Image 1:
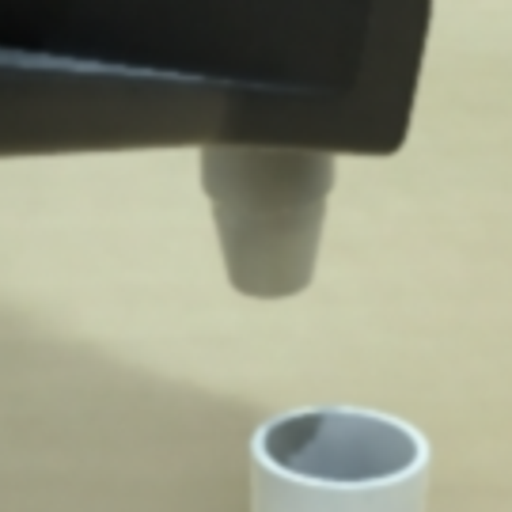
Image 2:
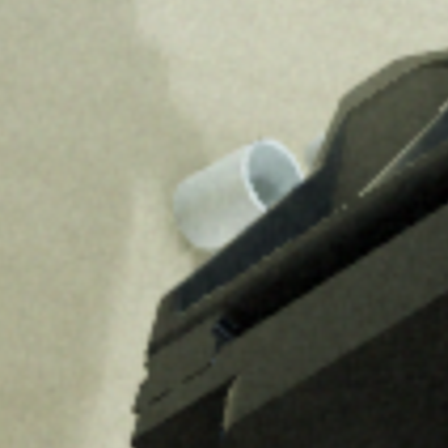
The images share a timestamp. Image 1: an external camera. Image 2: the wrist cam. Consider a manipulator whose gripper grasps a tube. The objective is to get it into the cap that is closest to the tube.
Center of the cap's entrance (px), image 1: [340, 445]
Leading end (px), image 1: [270, 282]
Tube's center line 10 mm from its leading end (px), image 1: [268, 170]
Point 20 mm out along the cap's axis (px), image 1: [351, 221]
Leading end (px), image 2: [317, 159]
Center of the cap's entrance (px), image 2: [275, 179]
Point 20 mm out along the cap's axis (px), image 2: [360, 139]
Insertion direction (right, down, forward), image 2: [-0.82, 0.34, 0.47]
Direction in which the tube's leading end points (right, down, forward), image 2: [-0.82, 0.20, 0.54]
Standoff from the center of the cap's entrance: 1.55 cm
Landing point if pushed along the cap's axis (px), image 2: [251, 190]
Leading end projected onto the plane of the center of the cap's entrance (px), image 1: [264, 457]
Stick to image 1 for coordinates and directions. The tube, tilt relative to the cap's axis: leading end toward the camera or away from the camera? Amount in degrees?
8.2 degrees away
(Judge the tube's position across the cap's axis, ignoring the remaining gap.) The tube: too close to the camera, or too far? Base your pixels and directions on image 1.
Too close
